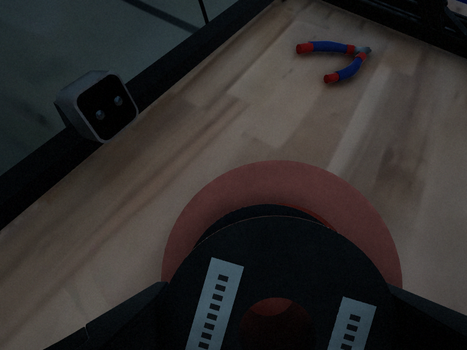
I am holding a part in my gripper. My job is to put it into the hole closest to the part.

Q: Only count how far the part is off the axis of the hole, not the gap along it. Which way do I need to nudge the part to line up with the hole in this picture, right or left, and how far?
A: Right, 7 mm

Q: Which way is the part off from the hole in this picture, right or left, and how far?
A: Left, 7 mm

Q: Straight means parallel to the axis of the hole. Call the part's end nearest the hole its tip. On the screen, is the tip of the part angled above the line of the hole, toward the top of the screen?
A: Yes

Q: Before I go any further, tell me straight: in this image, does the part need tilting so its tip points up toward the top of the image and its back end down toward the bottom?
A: No

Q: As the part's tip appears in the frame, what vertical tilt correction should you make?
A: Tip tilted down
